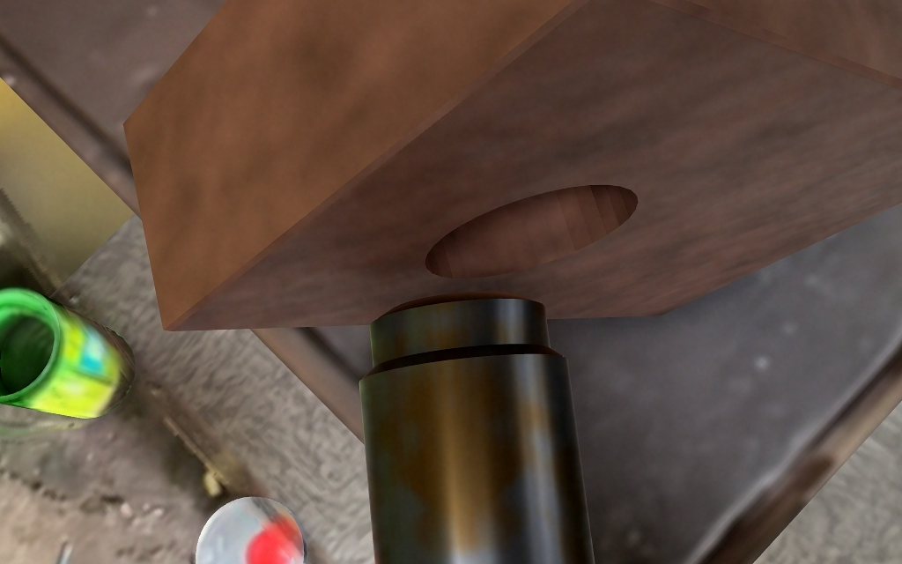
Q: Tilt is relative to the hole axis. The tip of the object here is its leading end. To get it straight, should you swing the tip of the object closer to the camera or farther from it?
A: farther

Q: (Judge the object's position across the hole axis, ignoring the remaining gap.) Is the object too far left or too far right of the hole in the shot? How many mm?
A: Left, 15.4 mm

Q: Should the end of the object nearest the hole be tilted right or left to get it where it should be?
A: left

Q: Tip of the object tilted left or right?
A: Right

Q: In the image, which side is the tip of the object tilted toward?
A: Right
